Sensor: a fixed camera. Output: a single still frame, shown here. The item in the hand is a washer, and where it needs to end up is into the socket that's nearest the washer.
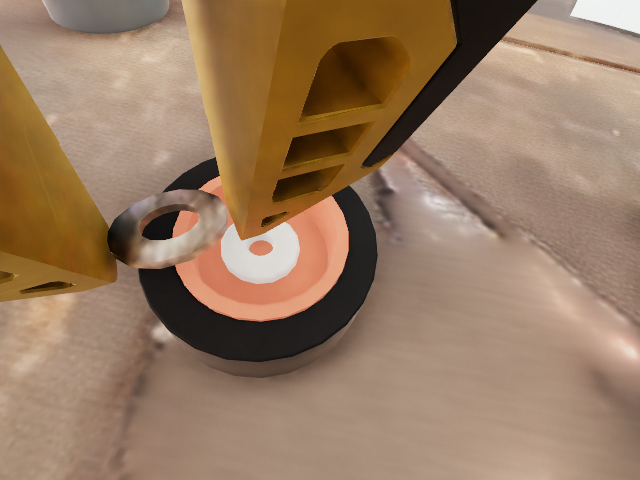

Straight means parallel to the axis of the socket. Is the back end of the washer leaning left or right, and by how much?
Left, 2.2°

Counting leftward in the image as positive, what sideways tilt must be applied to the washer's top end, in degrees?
-2.2°

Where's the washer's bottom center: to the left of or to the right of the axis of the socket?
Left

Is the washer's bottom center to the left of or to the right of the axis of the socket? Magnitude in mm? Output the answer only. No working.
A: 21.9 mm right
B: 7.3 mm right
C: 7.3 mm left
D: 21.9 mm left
D

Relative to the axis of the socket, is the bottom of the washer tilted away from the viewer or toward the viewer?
Toward

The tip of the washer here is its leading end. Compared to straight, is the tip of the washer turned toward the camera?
Yes

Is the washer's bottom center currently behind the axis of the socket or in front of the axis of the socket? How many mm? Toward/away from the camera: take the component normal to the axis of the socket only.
2.2 mm in front

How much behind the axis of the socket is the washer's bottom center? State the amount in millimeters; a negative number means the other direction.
-2.2
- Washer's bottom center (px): (172,227)
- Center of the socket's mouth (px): (263,230)
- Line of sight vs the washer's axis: 54.1°
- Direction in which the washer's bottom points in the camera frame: [0.00, 0.73, 0.68]
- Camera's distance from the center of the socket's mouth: 9.2 cm
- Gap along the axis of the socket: 11.7 mm
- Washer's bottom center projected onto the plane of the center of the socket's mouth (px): (184,253)
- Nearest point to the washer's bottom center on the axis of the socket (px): (262,204)
